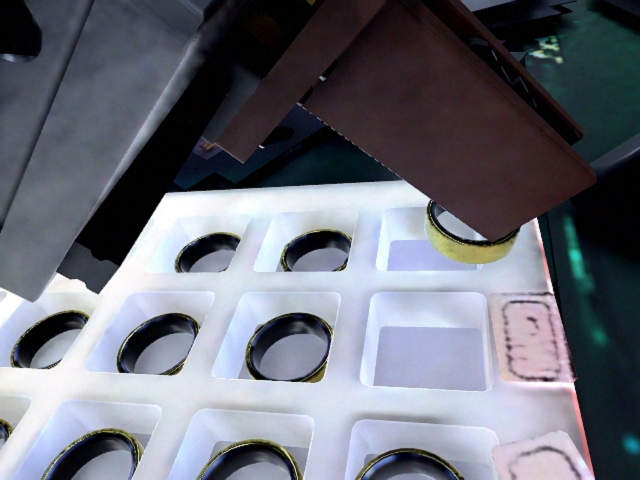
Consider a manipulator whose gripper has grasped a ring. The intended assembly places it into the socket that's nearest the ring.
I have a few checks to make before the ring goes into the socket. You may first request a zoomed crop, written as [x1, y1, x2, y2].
[230, 70, 610, 450]
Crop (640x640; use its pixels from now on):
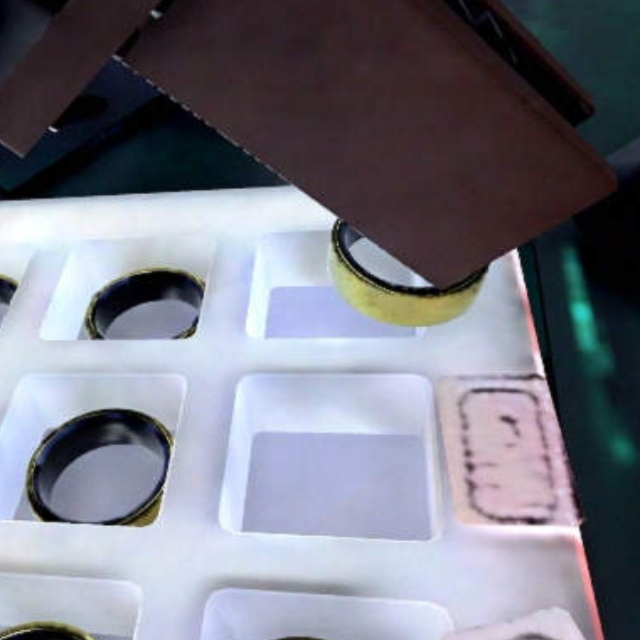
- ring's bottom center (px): [402, 273]
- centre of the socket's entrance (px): [335, 280]
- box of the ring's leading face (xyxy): [326, 224, 481, 329]
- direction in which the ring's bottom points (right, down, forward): [0.05, 0.70, 0.71]
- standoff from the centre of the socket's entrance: 4.8 mm
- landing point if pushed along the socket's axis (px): [402, 296]
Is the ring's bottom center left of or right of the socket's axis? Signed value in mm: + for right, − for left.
10.6
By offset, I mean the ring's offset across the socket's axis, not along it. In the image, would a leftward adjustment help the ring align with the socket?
Yes
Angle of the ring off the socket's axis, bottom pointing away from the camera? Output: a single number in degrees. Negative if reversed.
5
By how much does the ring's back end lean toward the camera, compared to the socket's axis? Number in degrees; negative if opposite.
5
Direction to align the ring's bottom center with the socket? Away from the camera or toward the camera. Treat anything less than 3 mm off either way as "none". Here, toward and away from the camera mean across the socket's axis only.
away
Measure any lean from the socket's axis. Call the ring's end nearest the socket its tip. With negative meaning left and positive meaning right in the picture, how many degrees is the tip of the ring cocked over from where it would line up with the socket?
-9°
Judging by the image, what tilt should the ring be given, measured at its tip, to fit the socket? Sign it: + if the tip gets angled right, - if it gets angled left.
9°
